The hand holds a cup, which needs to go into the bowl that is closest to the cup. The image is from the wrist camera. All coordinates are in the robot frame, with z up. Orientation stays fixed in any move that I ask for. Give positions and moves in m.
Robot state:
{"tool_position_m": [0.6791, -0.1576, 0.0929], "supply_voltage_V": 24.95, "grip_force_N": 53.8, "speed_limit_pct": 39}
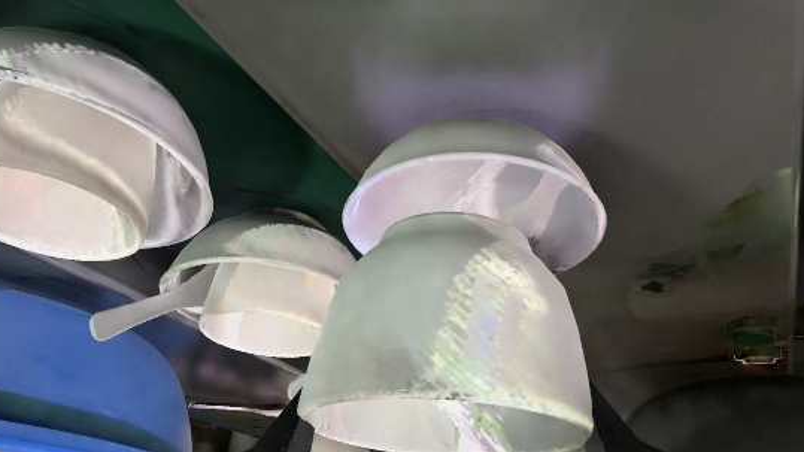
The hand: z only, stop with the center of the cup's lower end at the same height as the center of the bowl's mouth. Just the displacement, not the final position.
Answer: [0.0000, 0.0000, -0.0245]
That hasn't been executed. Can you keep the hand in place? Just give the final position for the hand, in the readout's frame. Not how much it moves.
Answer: [0.6791, -0.1576, 0.0929]
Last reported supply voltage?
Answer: 24.95 V
